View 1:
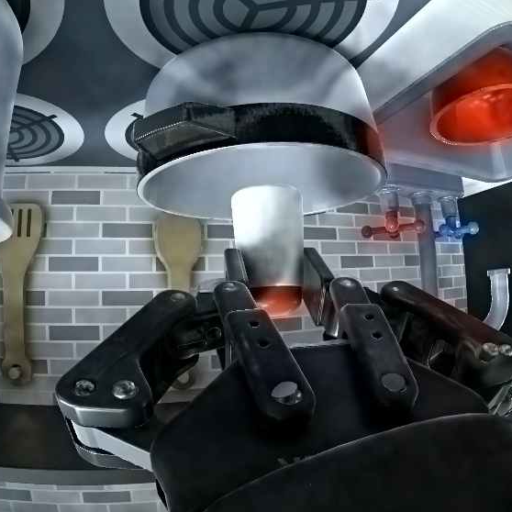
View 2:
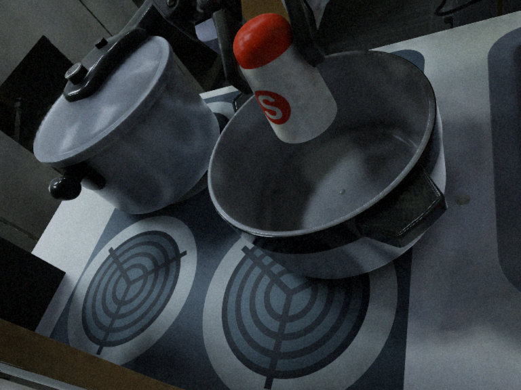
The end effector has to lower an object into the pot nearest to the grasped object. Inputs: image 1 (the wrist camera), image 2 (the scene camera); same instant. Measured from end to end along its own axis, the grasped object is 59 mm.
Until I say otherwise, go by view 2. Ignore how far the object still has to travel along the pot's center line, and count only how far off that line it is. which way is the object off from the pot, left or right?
right
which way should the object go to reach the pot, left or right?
left
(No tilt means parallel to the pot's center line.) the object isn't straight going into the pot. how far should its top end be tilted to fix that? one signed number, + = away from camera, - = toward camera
-4.1°
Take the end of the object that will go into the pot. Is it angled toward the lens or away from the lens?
Toward the lens
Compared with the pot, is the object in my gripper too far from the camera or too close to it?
It's too far from the camera.
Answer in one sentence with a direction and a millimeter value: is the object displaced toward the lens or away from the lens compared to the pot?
It is displaced 4.9 mm away from the lens.
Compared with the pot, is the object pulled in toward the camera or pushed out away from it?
Pushed out
